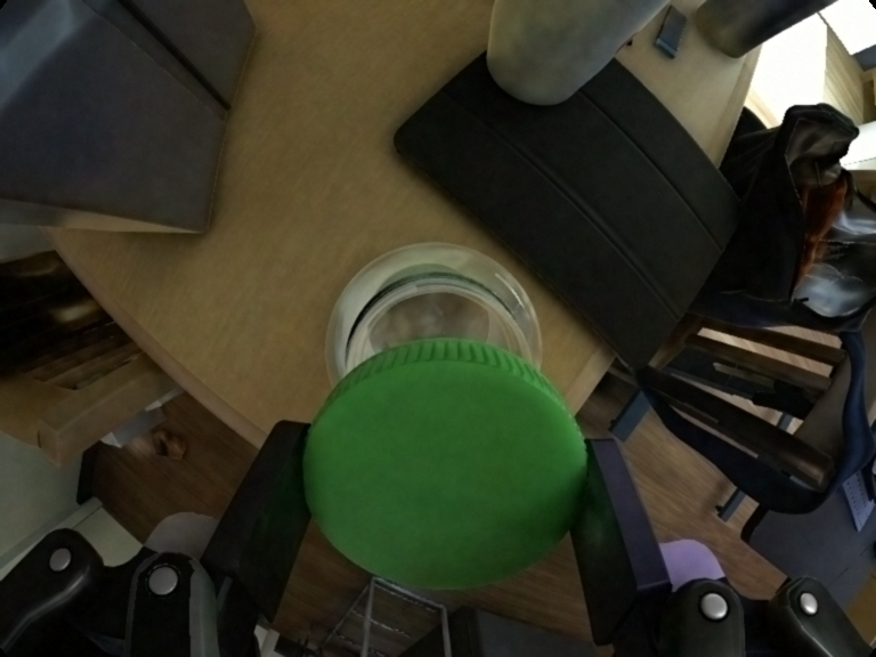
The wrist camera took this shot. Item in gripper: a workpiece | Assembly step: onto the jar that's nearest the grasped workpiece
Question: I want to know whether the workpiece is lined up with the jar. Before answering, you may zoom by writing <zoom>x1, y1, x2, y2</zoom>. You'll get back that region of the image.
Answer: <zoom>240, 227, 670, 657</zoom>
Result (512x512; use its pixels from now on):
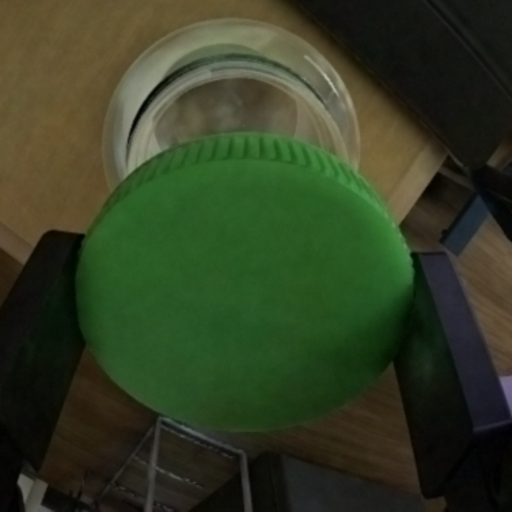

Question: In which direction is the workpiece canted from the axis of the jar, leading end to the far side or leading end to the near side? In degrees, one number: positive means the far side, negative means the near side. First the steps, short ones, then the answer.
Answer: If it were straight, the workpiece would be seen about 28° from end-on
It's seen about 33° from end-on
Its rear end leans 33 - 28 = 5° to the far side, so its leading end points to the near side
Answer: -5

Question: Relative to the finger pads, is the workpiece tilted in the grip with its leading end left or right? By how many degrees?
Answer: 0°

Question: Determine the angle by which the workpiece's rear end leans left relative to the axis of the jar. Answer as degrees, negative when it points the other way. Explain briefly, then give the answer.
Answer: Leading end at [244, 287]
10 mm back along its center line: [243, 319]
If it were straight, that would be at [247, 315]
The difference has a component of 5.0 px left
At about 6.05 px/mm, that's 5.0 / 6.05 = 0.8 mm
Its rear end leans asin(0.8 / 10) = 5° that way, so its leading end points right
Answer: 5

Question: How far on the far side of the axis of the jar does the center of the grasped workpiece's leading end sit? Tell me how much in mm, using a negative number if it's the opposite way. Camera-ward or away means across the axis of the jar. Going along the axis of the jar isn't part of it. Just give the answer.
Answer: 15.8

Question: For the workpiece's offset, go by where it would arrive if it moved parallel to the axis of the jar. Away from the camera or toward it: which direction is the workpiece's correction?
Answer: Toward the camera.

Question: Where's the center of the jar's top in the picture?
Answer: [239, 186]

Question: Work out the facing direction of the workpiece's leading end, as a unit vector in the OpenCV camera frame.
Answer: [0.02, -0.20, 0.98]

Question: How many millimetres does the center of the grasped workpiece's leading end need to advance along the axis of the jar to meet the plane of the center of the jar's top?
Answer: Unclear when looking along the axis: roughly 5 to 16 mm. A side view would settle it.

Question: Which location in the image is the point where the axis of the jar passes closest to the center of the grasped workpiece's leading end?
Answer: [243, 207]

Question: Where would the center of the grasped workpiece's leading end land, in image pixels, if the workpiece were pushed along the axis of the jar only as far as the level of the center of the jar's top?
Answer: [240, 257]
